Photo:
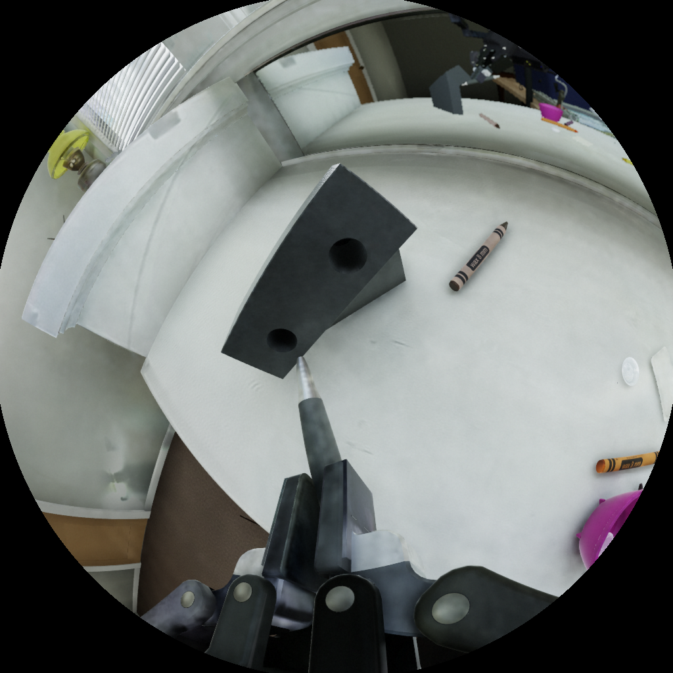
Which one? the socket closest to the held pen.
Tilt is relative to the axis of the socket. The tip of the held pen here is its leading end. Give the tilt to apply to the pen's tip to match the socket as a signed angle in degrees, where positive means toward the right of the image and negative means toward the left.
+11°

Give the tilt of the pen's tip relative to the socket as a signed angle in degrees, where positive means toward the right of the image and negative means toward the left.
-11°

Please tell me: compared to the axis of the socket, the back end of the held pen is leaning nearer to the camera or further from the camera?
Further

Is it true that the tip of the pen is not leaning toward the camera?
No
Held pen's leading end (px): (300, 358)
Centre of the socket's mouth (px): (281, 340)
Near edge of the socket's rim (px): (282, 328)
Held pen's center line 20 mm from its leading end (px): (308, 396)
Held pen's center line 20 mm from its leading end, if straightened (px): (299, 393)
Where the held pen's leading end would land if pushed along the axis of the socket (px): (301, 344)
